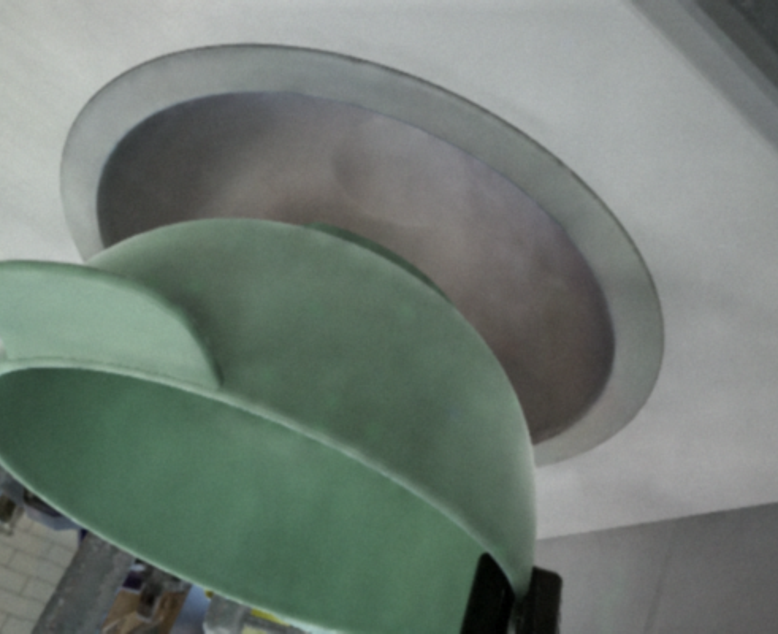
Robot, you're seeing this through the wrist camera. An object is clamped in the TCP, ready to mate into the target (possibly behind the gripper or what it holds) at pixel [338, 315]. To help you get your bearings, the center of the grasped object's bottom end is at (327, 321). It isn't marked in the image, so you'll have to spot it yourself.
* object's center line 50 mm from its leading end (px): (249, 507)
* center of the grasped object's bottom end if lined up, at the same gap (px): (321, 356)
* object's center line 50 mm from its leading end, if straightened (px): (246, 504)
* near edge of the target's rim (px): (422, 129)
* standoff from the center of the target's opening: 1.40 cm
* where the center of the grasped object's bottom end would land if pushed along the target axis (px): (345, 279)
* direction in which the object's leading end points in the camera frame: [0.31, -0.78, 0.55]
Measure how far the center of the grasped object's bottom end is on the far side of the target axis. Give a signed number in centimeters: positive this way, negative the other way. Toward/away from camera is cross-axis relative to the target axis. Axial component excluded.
-1.64
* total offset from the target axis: 1.65 cm
